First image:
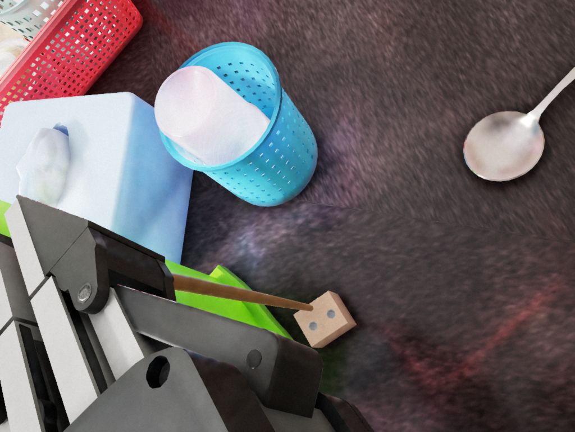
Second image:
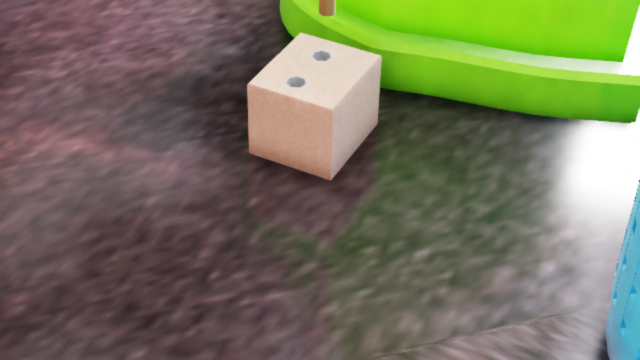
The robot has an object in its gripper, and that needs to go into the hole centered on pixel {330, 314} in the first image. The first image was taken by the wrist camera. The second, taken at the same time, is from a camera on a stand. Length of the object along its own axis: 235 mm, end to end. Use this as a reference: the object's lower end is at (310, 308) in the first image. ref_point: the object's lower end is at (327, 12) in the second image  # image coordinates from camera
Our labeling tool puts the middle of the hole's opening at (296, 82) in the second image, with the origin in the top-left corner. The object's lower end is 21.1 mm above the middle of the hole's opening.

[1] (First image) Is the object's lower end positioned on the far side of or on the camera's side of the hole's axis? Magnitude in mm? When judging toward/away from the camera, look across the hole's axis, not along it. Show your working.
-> The first image: leading end at (310, 308), hole at (330, 314)
The second image: leading end at (327, 12), hole at (296, 82)
Let g be the gap along the axis, d the offset away from the first image's camera, and s the offset downward in the first image
s ≈ -0.4 mm
In the first image it looks 14.3 mm out along the axis: 0.3 g + 0.95 d = 14.3
In the second image it looks 18.6 mm out along the axis: 0.83 g + 0.15 d + 0.53 s = 18.6
Solving: g = 21.2 mm, d = 8.4 mm
So: 8.4 mm to the far side
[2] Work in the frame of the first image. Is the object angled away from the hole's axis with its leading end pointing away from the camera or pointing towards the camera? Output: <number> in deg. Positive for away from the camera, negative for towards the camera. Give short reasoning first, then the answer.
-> If it were straight, the object would be seen about 20° from end-on
It's seen about 20° from end-on
Its tail end leans 20 - 20 = 0°
So: 0
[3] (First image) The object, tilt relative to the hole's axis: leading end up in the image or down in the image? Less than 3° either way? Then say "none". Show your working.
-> Leading end at (310, 308)
50 mm back along its center line: (281, 302)
If it were straight, that would be at (282, 301)
The difference has a component of 1.6 px down in the image
At about 1.72 px/mm, that's 1.6 / 1.72 = 0.9 mm
Its tail end leans asin(0.9 / 50) = 1° that way, so its leading end points up in the image
So: none
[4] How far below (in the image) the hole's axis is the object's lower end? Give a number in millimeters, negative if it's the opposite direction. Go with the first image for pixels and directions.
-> -0.4
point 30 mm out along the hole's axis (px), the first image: (317, 310)
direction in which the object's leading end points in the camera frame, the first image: [0.37, 0.22, 0.90]
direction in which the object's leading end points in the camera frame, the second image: [-0.02, 0.79, 0.61]
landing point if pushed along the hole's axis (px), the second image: (325, 78)
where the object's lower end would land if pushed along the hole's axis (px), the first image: (320, 310)
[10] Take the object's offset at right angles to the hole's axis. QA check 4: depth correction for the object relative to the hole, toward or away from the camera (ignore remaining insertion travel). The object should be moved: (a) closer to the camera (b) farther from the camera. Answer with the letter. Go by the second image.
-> a
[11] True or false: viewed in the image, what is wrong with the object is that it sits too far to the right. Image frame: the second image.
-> True
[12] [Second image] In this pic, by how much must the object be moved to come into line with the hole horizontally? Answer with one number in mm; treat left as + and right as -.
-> +8.1 mm
